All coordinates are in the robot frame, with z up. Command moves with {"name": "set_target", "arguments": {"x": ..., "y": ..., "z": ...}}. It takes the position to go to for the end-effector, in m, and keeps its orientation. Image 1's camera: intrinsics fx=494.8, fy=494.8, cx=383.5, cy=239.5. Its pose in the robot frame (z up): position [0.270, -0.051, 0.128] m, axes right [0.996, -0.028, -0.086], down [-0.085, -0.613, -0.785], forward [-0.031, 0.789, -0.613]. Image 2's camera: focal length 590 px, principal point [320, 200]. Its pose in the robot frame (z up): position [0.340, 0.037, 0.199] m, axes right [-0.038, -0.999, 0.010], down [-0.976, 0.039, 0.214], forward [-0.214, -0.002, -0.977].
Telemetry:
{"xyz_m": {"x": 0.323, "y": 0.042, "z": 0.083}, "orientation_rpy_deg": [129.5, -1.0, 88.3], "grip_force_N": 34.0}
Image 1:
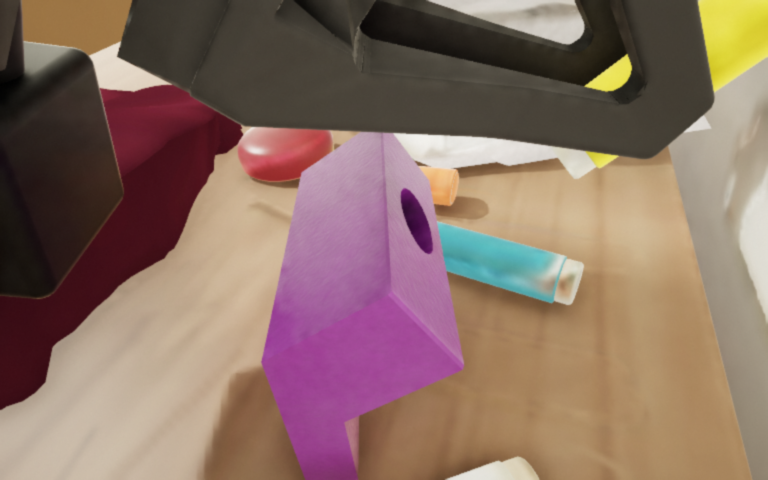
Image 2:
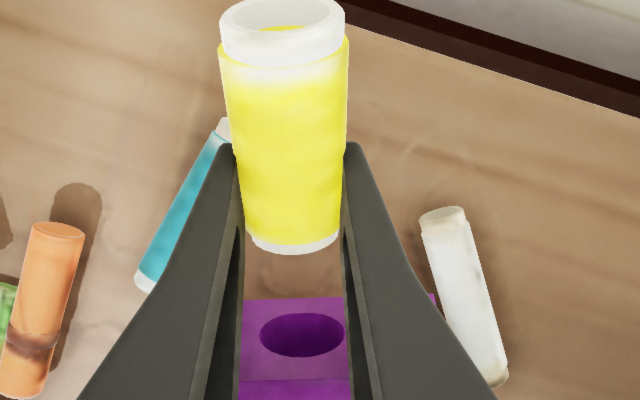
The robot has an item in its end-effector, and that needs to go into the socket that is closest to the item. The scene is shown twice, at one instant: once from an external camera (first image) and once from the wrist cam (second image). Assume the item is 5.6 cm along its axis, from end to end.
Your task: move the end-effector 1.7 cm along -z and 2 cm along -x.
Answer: {"name": "set_target", "arguments": {"x": 0.303, "y": 0.042, "z": 0.066}}
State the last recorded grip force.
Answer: 34.0 N
